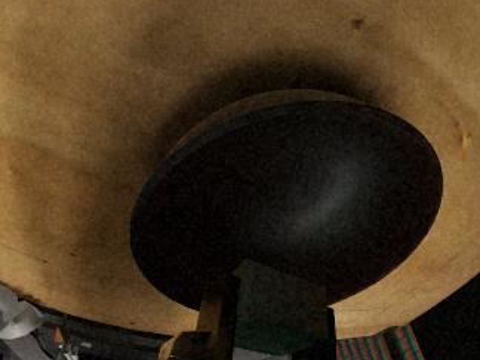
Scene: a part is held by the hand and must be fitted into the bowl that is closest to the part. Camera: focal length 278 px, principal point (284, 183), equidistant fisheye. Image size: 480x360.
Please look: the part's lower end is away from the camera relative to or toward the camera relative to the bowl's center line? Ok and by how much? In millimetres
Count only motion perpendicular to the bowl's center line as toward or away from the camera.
Toward, 8 mm
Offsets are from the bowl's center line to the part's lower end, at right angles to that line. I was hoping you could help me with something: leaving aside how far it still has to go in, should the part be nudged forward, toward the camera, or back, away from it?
back
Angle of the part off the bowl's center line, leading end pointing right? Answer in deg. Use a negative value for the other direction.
14
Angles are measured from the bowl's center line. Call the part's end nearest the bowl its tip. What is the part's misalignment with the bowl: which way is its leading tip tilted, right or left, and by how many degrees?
Right, 14 degrees
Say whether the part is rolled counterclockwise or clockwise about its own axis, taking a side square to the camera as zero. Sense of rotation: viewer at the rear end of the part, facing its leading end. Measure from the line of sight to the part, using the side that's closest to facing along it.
Clockwise
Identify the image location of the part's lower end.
(267, 288)
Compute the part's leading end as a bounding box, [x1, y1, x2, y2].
[212, 256, 327, 311]
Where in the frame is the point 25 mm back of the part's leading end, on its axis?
(263, 340)
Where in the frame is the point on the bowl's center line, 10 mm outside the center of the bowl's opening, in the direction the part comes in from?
(304, 272)
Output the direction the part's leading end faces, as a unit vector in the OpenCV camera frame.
[0.04, -0.65, 0.76]
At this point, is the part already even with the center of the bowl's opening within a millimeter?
No
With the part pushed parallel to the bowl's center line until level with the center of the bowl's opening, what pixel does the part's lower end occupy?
(261, 256)
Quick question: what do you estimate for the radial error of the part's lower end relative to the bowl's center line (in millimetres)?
21 mm
